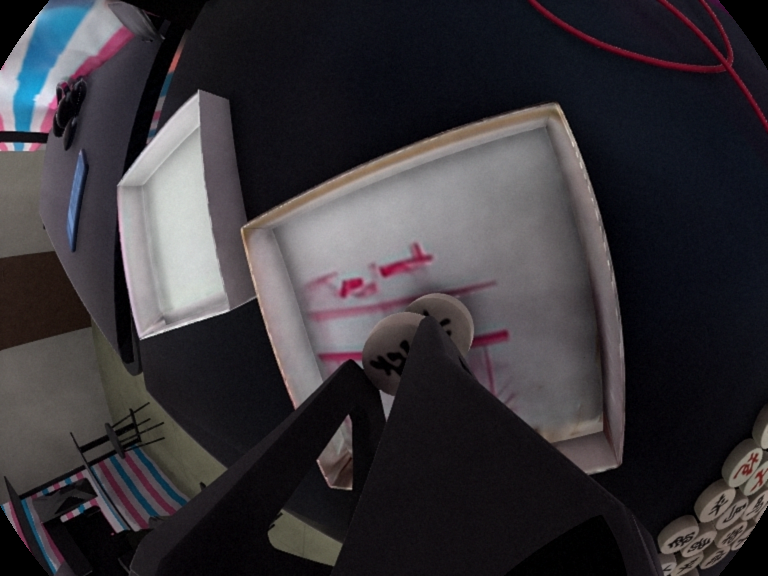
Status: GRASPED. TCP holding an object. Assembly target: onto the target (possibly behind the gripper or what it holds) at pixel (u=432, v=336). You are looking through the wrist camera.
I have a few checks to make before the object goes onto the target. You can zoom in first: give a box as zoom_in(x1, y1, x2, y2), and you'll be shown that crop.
zoom_in(340, 230, 560, 450)
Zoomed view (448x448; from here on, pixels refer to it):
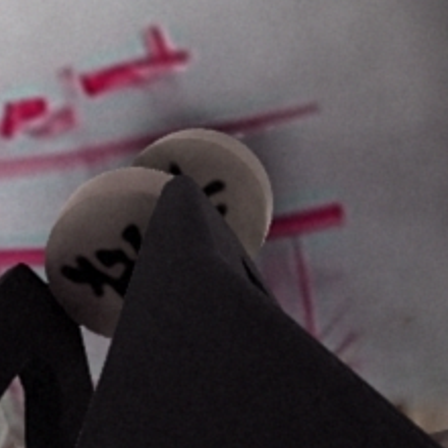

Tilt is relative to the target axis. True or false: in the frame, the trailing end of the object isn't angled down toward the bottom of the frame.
False

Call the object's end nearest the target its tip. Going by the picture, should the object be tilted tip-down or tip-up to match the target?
tip-down

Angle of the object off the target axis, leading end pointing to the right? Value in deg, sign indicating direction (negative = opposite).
-11

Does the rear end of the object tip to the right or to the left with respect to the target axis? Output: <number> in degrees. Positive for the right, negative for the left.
11

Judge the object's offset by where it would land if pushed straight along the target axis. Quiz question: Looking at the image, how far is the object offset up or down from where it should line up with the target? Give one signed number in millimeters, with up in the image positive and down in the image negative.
-3.4 mm
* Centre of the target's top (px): [188, 216]
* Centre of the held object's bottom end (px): [137, 241]
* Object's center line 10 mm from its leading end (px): [130, 272]
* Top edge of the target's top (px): [191, 137]
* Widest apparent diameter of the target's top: 157 px
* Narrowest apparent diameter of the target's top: 147 px
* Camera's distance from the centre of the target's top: 10.4 cm
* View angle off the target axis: 21°
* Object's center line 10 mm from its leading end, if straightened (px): [117, 263]
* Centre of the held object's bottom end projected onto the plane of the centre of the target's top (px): [146, 230]
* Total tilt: 13°
